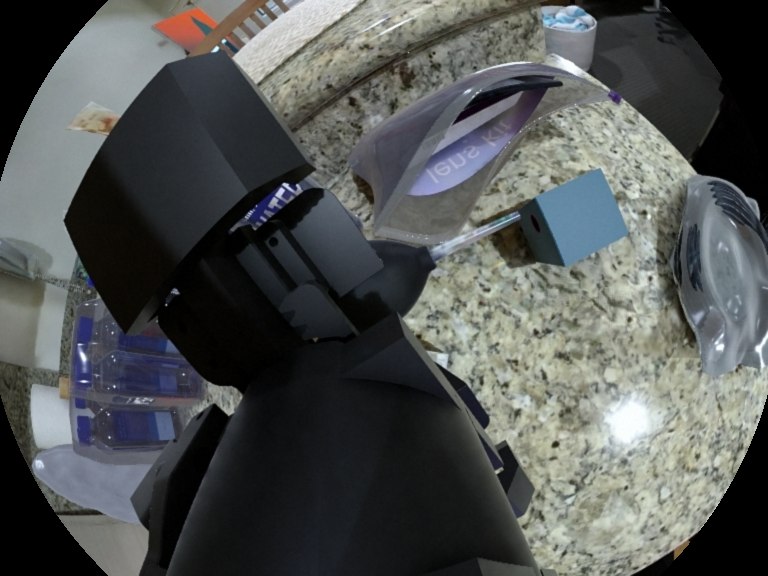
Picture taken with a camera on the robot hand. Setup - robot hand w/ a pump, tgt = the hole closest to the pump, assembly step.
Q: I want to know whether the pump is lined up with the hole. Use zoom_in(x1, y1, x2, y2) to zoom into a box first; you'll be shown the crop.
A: zoom_in(470, 150, 570, 250)
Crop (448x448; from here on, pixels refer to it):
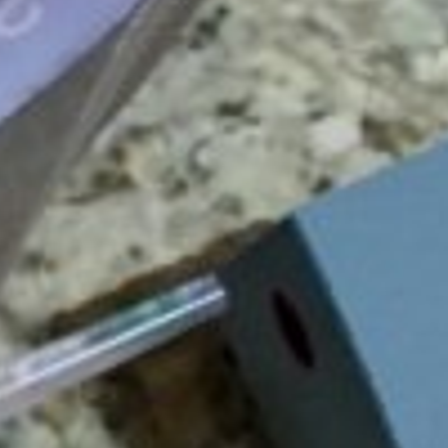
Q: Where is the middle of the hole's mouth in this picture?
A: (292, 330)
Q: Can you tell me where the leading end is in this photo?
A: (225, 288)
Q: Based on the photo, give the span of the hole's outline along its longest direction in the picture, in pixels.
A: 86 px
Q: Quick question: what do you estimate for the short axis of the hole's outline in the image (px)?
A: 22 px
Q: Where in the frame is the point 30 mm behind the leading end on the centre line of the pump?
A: (12, 389)
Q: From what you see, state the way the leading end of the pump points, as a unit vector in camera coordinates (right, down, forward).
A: [0.86, -0.41, -0.30]
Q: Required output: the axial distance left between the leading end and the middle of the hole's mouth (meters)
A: 0.0068 m
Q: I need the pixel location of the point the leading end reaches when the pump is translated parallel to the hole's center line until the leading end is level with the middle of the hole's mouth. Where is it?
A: (272, 267)
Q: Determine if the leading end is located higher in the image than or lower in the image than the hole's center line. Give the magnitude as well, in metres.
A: Higher, 0.0081 m
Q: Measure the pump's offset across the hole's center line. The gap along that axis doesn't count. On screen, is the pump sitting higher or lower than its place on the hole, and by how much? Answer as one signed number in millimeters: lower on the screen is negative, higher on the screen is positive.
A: +8.1 mm
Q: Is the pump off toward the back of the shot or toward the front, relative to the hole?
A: Toward the front
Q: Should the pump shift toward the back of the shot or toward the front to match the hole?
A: Toward the back
